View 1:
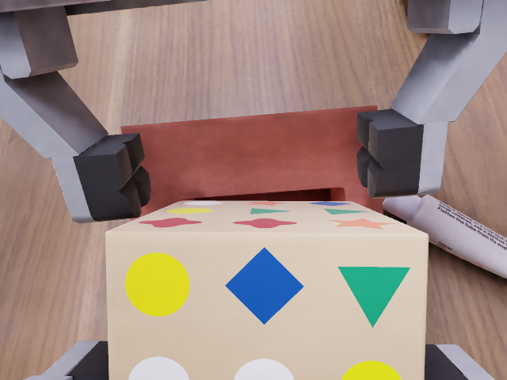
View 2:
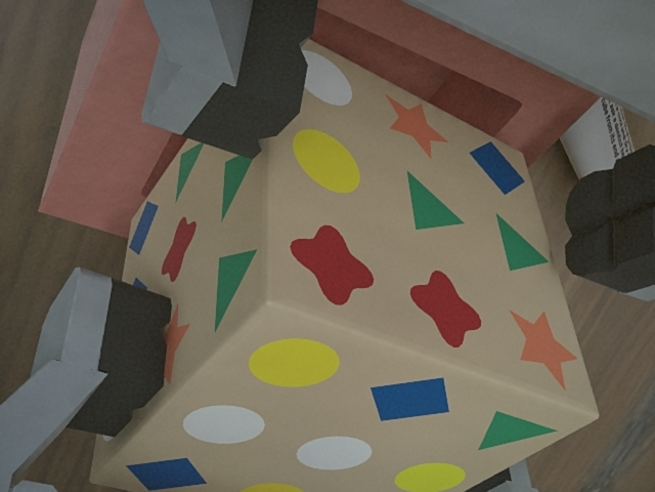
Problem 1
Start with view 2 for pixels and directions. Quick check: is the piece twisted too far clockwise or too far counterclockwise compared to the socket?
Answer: clockwise
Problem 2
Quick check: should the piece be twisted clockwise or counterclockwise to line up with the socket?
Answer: counterclockwise
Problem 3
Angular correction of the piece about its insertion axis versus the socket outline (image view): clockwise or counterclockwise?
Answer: counterclockwise
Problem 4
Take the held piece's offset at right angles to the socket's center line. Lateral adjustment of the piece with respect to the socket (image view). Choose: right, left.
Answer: Right
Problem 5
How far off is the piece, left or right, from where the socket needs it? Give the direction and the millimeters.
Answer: 0.8 mm left
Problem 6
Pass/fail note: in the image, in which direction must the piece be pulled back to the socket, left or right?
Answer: Right
